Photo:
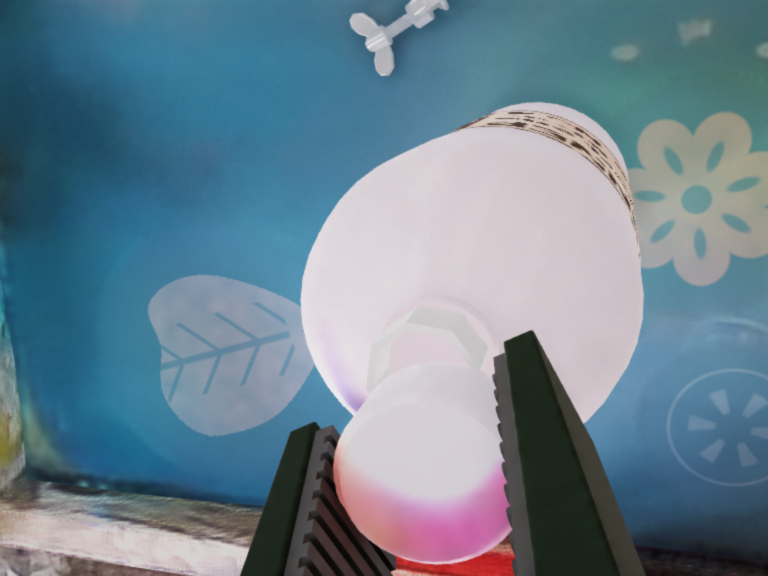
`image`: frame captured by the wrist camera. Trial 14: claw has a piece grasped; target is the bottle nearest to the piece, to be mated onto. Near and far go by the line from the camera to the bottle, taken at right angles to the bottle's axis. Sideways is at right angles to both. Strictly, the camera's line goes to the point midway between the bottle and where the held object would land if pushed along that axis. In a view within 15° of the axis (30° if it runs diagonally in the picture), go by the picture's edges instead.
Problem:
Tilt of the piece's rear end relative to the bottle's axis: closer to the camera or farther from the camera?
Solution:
closer

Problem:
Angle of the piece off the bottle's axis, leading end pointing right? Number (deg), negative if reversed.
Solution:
0

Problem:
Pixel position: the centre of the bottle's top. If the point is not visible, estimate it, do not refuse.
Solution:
(421, 378)

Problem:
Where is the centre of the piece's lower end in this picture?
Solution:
(442, 442)

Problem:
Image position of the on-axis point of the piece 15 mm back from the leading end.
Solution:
(427, 480)

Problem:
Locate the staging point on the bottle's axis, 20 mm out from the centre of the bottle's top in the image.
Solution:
(397, 421)

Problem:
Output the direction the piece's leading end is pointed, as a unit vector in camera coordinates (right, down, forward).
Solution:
[0.21, -0.18, 0.96]

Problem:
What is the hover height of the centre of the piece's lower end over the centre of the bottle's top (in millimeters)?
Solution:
25 mm

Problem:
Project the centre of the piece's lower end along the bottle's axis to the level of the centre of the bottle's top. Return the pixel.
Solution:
(466, 385)

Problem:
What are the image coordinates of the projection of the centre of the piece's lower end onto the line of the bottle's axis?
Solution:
(389, 433)
